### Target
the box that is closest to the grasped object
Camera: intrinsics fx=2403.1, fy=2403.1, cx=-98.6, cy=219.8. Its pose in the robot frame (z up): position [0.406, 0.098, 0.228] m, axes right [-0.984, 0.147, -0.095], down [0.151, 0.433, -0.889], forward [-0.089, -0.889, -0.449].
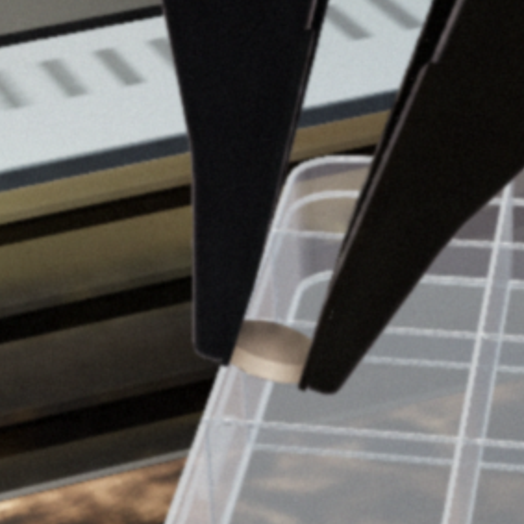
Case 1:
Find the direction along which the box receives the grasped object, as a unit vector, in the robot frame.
[0.00, 0.00, -1.00]
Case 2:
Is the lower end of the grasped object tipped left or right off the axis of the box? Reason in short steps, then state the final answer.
Lower end at (266, 367)
10 mm back along its center line: (286, 296)
If it were straight, that would be at (263, 298)
The difference has a component of 22.6 px right
At about 8.2 px/mm, that's 22.6 / 8.2 = 2.8 mm
Its top leans asin(2.8 / 10) = 16° that way, so its lower end points left
Final answer: left
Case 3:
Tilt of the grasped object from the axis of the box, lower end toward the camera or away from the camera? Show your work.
If it were straight, the grasped object would be seen about 59° from end-on
It's seen about 67° from end-on
Its top leans 67 - 59 = 8° away from the camera, so its lower end points toward the camera
Final answer: toward
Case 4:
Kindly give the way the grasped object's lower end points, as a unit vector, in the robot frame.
[0.30, 0.03, -0.95]
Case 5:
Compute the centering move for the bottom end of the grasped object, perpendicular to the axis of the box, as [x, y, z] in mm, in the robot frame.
[-9.6, 1.6, 0.0]
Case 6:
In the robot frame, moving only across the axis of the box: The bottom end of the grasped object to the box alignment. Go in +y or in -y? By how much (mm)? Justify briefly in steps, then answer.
Move right ≈ 9.7 mm, along [-0.96, 0.28, 0.00]
Move away from the camera ≈ 1.2 mm, along [-0.28, -0.96, 0.00]
y: 9.7 × 0.28 + 1.2 × -0.96 = 1.6 mm
Final answer: 1.6 mm +y
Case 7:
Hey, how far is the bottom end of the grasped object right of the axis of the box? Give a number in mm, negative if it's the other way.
-9.7
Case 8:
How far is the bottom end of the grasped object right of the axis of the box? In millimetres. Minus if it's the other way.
-9.7
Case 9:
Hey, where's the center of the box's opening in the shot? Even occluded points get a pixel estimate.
(344, 377)
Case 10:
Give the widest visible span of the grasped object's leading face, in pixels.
97
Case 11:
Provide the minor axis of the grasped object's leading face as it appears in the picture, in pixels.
37
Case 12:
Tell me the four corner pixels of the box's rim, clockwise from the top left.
(242, 322), (476, 337), (457, 437), (208, 418)
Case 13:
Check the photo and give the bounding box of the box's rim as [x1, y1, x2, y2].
[208, 322, 476, 437]
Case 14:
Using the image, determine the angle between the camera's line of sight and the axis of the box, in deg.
59
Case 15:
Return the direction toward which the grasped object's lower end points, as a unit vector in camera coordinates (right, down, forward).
[-0.20, 0.91, 0.37]
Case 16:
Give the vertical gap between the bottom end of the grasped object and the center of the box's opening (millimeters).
2.2
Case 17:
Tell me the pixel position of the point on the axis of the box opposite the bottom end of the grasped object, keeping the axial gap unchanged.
(344, 362)
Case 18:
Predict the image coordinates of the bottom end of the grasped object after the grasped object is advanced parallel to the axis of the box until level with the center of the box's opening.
(266, 382)
